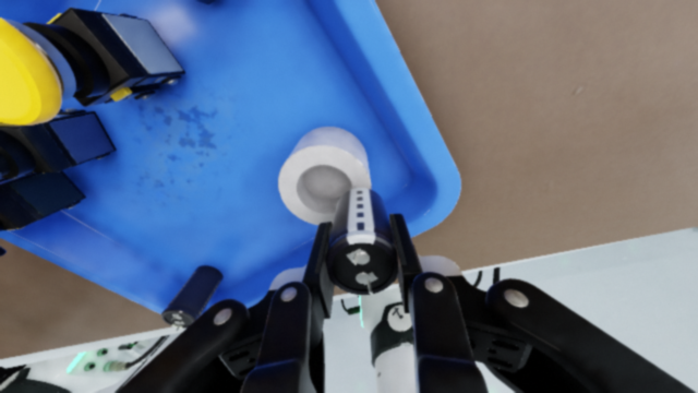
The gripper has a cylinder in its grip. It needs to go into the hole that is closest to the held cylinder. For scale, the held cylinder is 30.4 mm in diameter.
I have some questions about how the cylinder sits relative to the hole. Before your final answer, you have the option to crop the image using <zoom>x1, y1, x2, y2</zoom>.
<zoom>240, 130, 470, 360</zoom>
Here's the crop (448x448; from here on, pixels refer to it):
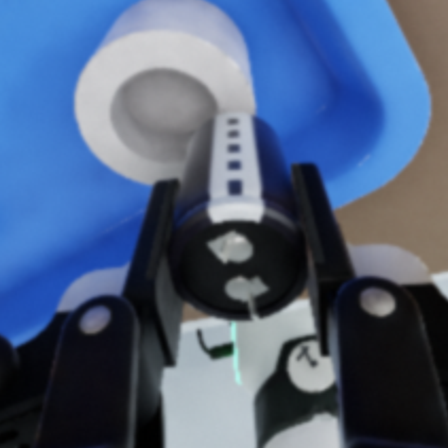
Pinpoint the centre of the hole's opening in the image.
[165, 118]
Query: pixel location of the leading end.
[235, 155]
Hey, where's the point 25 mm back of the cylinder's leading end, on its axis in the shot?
[236, 198]
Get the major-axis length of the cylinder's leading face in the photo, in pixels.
95
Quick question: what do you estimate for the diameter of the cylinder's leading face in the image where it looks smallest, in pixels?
85
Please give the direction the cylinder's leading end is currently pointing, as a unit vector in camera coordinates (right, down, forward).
[0.04, -0.39, 0.92]
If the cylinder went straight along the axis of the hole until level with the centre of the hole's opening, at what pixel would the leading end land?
[234, 141]
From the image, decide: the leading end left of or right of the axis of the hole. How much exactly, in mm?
23.3 mm right
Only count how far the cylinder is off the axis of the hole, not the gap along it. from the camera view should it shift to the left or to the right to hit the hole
to the left
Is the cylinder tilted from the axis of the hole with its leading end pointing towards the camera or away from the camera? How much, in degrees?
9° away
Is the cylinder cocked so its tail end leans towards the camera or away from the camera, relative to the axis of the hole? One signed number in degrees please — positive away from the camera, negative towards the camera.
-9
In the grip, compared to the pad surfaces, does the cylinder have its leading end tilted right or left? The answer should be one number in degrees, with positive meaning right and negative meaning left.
-1
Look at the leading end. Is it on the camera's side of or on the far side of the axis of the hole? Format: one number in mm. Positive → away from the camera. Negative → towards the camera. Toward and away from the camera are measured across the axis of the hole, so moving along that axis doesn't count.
6.8
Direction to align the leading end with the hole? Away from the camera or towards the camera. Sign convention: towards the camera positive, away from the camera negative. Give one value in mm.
6.8
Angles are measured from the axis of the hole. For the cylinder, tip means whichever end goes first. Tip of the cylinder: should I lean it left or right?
Left.
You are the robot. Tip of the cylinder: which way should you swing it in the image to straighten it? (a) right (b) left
b
